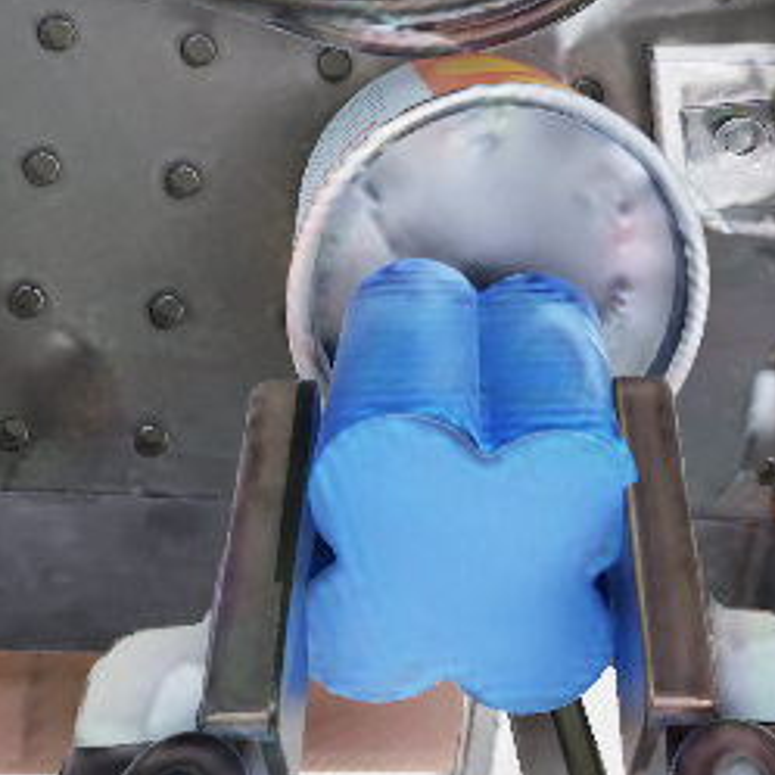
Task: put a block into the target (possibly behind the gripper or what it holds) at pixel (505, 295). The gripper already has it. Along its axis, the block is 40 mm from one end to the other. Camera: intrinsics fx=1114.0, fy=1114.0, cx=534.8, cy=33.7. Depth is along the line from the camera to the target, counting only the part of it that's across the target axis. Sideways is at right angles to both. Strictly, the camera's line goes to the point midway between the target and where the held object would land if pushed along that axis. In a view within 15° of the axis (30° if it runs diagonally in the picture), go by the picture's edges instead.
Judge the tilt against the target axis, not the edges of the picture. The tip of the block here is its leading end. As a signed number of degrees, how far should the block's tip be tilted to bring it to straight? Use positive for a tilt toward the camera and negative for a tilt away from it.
-5°

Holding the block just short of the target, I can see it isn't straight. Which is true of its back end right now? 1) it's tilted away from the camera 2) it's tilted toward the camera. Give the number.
1

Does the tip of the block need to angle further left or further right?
Further left

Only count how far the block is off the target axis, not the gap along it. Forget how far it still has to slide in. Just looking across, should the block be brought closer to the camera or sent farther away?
closer

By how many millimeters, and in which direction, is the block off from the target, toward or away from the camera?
7.3 mm away from the camera

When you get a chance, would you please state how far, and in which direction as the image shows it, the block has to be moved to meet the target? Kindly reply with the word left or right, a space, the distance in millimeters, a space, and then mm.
right 10.2 mm

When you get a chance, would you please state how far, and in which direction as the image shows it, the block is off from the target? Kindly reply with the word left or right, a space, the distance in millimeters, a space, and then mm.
left 10.2 mm

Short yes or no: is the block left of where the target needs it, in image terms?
Yes
